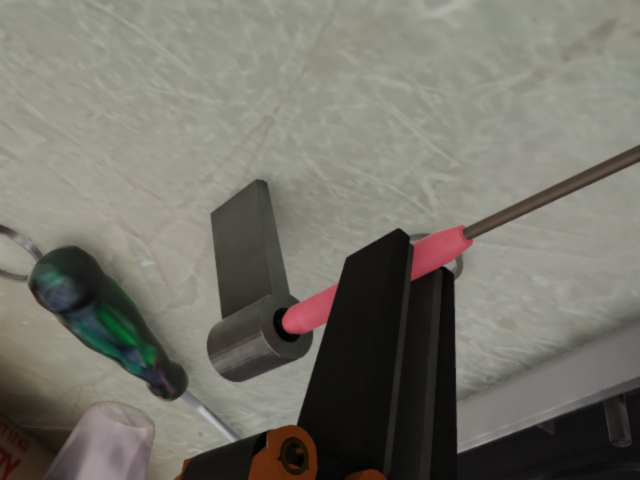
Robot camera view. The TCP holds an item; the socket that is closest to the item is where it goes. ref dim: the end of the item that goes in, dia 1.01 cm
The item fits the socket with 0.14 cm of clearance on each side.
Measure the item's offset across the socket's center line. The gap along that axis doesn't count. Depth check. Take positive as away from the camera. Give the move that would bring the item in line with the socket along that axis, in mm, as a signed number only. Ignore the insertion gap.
+5
